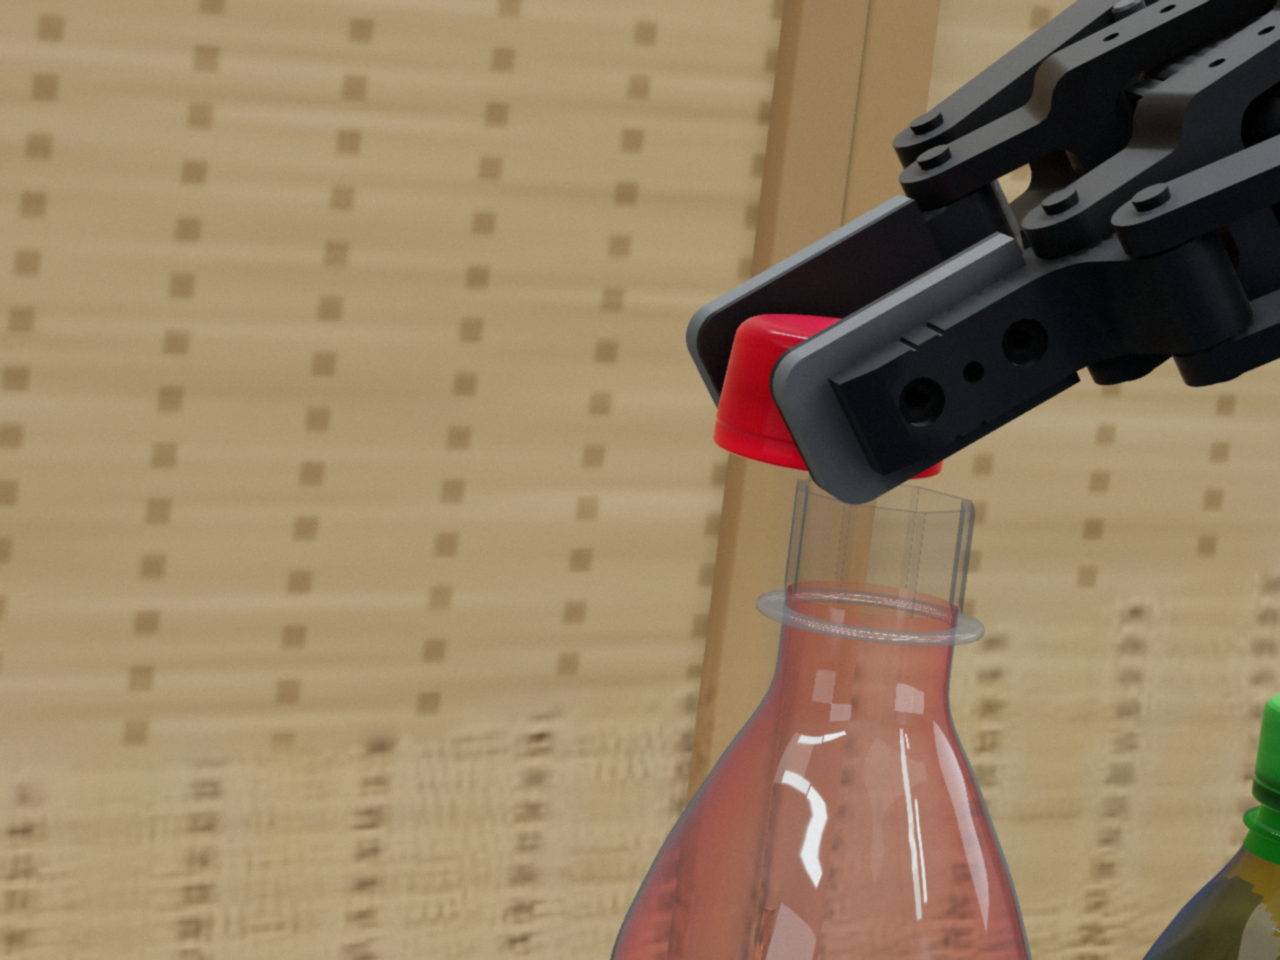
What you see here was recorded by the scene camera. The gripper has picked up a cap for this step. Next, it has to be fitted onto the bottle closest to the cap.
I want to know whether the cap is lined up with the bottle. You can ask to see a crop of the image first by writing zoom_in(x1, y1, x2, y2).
zoom_in(620, 230, 1090, 700)
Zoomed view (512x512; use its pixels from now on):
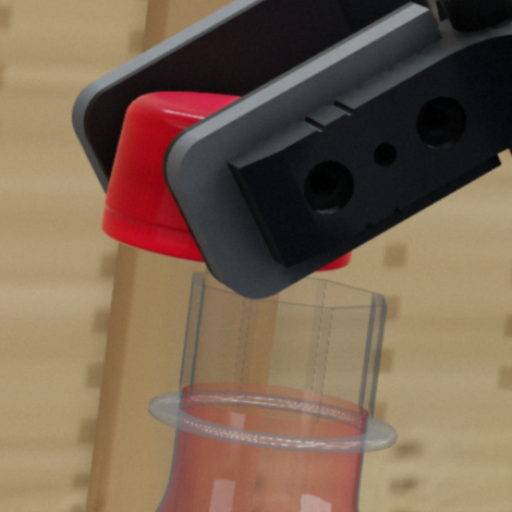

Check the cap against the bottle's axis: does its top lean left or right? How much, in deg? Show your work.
Bottom at (225, 247)
10 mm back along its center line: (236, 169)
If it were straight, that would be at (235, 169)
The difference has a component of 1.1 px right
At about 7.94 px/mm, that's 1.1 / 7.94 = 0.1 mm
Its top leans asin(0.1 / 10) = 1° that way, so its bottom points left
So: 1 deg right

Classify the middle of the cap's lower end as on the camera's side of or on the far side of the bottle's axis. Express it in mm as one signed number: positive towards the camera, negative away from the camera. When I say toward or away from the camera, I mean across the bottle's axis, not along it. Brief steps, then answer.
Bottom at (225, 247), bottle at (289, 289)
Gap along the axis ≈ 4.8 mm
Pushed straight on, it lands at (220, 284)
Its miss has a component of 3.4 px towards the camera
Scale that way ≈ 1.18 px/mm
Offset = 3.4 / 1.18 = 2.9 mm
So: 2.9

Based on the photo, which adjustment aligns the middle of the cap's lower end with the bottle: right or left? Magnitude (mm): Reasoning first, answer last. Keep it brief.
Bottom at (225, 247), bottle at (289, 289)
Gap along the axis ≈ 4.8 mm
Pushed straight on, it lands at (220, 284)
Its miss has a component of 68.2 px left
Scale that way ≈ 7.89 px/mm
Offset = 68.2 / 7.89 = 8.6 mm
So: 8.6 mm right

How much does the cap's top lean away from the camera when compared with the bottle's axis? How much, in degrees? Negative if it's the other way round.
-1

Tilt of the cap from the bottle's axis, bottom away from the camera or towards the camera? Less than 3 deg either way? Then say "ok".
ok
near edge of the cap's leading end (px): (222, 266)
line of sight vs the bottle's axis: 81 deg
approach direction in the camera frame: [-0.11, 0.98, 0.15]
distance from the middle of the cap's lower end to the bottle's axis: 9.1 mm
